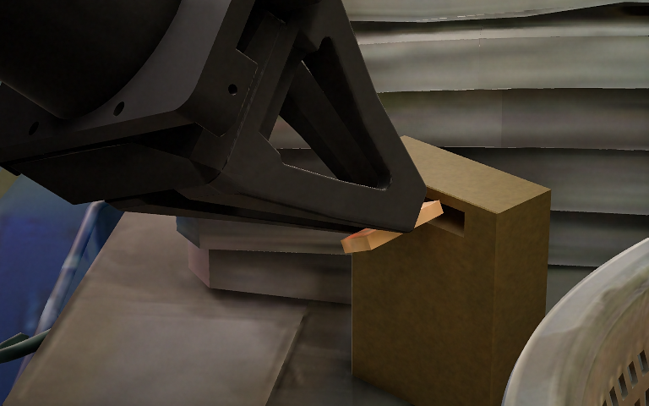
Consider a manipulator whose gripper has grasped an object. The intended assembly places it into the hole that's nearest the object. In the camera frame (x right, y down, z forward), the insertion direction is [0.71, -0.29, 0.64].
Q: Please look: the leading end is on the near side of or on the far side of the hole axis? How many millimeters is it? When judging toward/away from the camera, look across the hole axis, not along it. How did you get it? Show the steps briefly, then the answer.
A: Leading end at x=427, y=208, hole at x=443, y=216
Gap along the axis ≈ 3.0 mm
Pushed straight in, it lands at x=435, y=205
Its miss has a component of 3.3 px to the far side
Scale that way ≈ 2.44 px/mm
Offset = 3.3 / 2.44 = 1.4 mm
Answer: Far side, 1.4 mm
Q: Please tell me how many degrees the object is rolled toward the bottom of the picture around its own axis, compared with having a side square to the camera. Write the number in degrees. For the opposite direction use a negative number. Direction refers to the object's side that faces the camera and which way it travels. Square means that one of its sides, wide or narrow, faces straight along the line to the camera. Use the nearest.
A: +12
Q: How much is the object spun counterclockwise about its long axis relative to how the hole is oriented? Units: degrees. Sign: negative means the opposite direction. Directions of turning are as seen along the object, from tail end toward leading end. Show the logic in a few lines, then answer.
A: Across its leading end, its midline runs from x=425, y=202 to x=430, y=215
Matched to the hole, that would run from x=427, y=202 to x=428, y=214
So it's rolled about 24° counterclockwise
Answer: +24
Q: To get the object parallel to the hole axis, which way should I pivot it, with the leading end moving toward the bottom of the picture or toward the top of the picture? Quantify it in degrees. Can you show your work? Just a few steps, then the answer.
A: Leading end at x=427, y=208
20 mm back along its center line: x=377, y=234
If it were straight, that would be at x=378, y=230
The difference has a component of 3.0 px toward the bottom of the picture
At about 3.68 px/mm, that's 3.0 / 3.68 = 0.8 mm
Its tail end leans asin(0.8 / 20) = 2° that way, so its leading end points toward the top of the picture
Answer: Down, 2°
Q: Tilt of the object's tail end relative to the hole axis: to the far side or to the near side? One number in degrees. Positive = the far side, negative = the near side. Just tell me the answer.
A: +3
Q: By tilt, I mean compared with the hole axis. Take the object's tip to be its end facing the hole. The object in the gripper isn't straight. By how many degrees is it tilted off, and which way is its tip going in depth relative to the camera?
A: 3°, tip toward the camera
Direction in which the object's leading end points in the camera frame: [0.72, -0.34, 0.61]
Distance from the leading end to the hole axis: 4.1 mm
